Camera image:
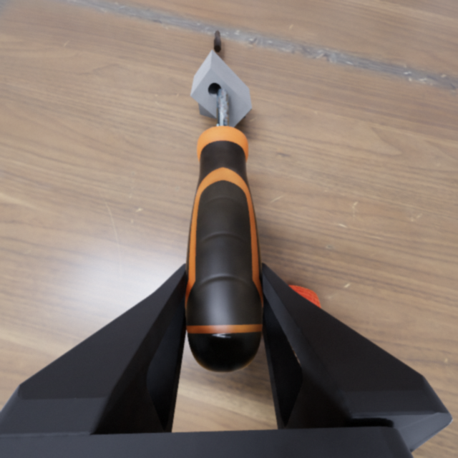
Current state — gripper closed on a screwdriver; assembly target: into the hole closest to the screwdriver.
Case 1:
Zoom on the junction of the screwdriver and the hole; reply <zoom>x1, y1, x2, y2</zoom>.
<zoom>190, 30, 290, 130</zoom>
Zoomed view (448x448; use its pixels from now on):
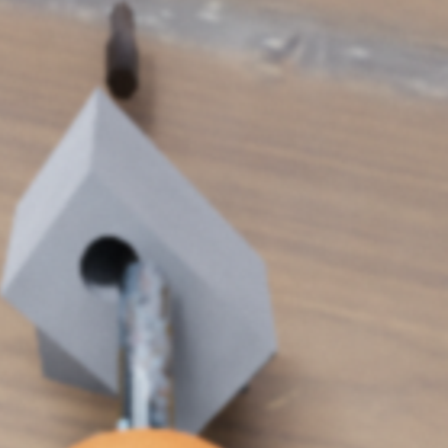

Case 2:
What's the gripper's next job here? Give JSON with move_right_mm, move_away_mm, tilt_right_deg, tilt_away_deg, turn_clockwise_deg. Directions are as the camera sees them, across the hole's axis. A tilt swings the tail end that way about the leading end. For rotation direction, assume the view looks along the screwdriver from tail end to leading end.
{"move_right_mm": -5.6, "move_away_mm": -1.3, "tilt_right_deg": -1, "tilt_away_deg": -12, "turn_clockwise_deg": 0}

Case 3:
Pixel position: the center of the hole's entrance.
[110, 269]

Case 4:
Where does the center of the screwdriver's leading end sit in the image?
[144, 285]

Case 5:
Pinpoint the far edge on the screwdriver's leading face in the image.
[143, 309]

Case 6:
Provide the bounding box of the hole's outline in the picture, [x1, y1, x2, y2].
[79, 236, 140, 301]

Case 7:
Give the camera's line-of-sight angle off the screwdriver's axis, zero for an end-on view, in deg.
34.6°

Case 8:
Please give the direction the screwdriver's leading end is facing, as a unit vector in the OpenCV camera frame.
[-0.02, -0.92, 0.40]

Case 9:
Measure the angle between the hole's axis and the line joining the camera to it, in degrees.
22.4°

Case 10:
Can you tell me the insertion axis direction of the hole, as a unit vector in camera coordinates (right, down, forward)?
[-0.01, -0.82, 0.58]

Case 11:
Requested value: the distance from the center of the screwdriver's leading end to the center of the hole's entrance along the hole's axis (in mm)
1.8 mm

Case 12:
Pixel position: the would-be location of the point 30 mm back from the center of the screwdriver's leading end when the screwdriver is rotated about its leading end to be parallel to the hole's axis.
[143, 380]

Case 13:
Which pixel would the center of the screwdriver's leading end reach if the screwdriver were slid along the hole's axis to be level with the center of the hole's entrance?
[144, 280]

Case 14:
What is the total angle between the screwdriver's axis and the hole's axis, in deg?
11.7°
